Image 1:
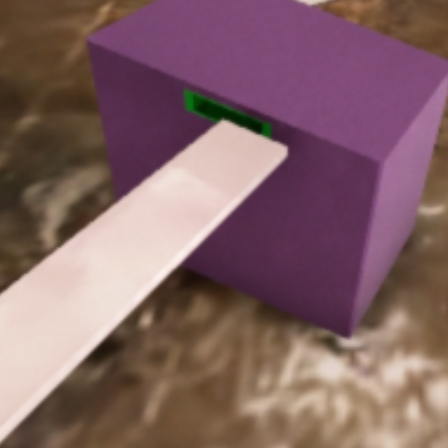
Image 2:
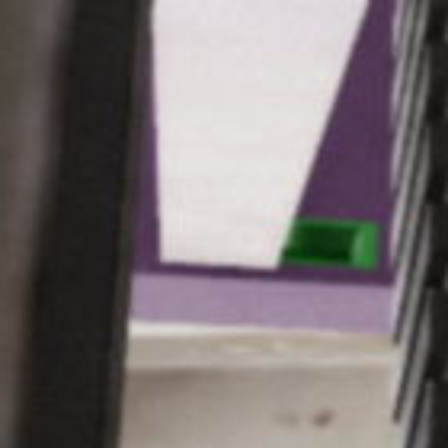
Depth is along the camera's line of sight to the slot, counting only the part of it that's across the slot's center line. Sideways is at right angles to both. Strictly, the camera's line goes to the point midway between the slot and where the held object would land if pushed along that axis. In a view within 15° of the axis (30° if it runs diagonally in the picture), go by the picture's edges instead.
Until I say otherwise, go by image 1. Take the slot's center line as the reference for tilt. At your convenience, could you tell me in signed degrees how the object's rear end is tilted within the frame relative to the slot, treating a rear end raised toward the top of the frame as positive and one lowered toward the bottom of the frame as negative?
+2°
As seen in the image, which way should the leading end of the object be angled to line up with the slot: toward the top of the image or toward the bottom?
top
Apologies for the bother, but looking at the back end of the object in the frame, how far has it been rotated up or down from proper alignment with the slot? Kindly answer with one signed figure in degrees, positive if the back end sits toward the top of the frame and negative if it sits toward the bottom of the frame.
+2°
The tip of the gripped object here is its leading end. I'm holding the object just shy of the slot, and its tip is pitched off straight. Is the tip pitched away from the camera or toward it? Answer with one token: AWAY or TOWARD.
AWAY
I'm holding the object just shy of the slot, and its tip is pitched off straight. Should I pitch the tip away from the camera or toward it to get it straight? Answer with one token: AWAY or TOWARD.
TOWARD
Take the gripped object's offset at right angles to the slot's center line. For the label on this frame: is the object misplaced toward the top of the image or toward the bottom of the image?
Bottom
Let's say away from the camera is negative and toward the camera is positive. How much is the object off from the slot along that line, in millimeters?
+8.2 mm
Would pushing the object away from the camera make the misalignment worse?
No
